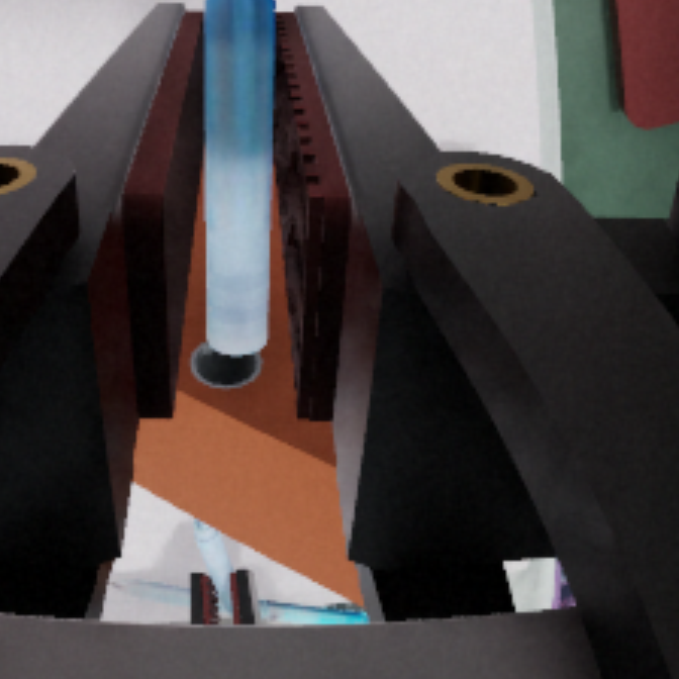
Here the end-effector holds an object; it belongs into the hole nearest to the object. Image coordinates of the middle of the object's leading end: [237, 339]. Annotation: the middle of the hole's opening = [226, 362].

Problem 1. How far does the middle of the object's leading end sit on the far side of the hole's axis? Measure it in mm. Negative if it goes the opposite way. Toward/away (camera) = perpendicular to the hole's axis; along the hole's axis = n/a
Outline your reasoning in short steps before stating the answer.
Leading end at [237, 339], hole at [226, 362]
Gap along the axis ≈ 9.5 mm
Pushed straight in, it lands at [236, 376]
Its miss has a component of 13.9 px closer to the camera
Scale that way ≈ 3.82 px/mm
Offset = 13.9 / 3.82 = 3.6 mm
Answer: -3.6

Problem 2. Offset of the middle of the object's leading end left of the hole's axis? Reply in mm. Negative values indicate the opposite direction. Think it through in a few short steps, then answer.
Leading end at [237, 339], hole at [226, 362]
Gap along the axis ≈ 9.5 mm
Pushed straight in, it lands at [236, 376]
Its miss has a component of 10.7 px right
Scale that way ≈ 5.35 px/mm
Offset = 10.7 / 5.35 = 2.0 mm
Answer: -2.0

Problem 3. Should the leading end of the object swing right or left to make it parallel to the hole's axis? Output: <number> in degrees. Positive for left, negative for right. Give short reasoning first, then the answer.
Leading end at [237, 339]
50 mm back along its center line: [239, 58]
If it were straight, that would be at [241, 80]
The difference has a component of 2.3 px left
At about 6.82 px/mm, that's 2.3 / 6.82 = 0.3 mm
Its rear end leans asin(0.3 / 50) = 0° that way
Answer: 0

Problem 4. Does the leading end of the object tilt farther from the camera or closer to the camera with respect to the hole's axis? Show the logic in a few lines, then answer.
If it were straight, the object would be seen about 46° from end-on
It's seen about 58° from end-on
Its rear end leans 58 - 46 = 12° farther from the camera, so its leading end points closer to the camera
Answer: closer
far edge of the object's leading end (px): [237, 323]
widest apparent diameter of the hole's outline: 62 px
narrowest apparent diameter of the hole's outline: 44 px
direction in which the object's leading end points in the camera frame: [-0.01, 0.90, 0.44]
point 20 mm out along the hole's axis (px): [226, 280]
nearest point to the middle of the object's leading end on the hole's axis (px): [226, 325]
